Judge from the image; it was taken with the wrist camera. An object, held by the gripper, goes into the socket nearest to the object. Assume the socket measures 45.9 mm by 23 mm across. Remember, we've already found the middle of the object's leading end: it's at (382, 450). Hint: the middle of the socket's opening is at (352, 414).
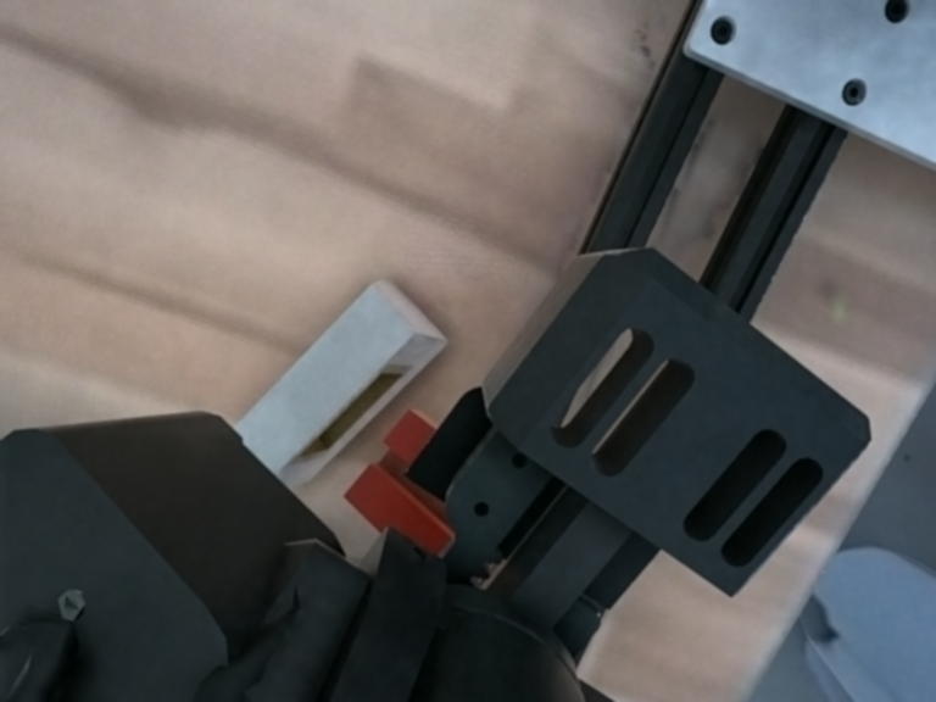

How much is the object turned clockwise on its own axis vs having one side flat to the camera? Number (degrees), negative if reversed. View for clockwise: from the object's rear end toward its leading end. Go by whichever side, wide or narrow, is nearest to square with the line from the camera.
-13
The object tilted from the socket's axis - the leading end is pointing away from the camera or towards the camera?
away
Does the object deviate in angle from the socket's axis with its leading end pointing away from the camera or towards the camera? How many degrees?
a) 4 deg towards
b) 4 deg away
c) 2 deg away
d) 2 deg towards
b
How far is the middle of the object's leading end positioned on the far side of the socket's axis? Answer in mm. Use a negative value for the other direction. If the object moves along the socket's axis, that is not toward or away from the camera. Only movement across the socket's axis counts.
0.3
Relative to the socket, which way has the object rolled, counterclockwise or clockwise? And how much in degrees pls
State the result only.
clockwise, 8 deg
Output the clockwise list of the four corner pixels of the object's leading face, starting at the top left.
(408, 408), (420, 410), (358, 489), (340, 494)
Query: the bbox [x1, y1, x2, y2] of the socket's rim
[297, 373, 403, 458]
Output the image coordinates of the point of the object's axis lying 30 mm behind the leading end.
(442, 502)
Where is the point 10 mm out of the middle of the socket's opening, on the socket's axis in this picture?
(369, 433)
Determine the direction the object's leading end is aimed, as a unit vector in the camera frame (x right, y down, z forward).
[-0.77, -0.60, 0.23]
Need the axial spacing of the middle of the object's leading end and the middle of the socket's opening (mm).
18.4 mm
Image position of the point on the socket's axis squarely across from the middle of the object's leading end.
(383, 449)
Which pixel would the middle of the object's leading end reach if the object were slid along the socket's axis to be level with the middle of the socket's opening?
(352, 414)
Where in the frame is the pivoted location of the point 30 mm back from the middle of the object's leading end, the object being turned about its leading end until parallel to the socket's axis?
(434, 511)
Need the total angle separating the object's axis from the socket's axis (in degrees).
9 deg
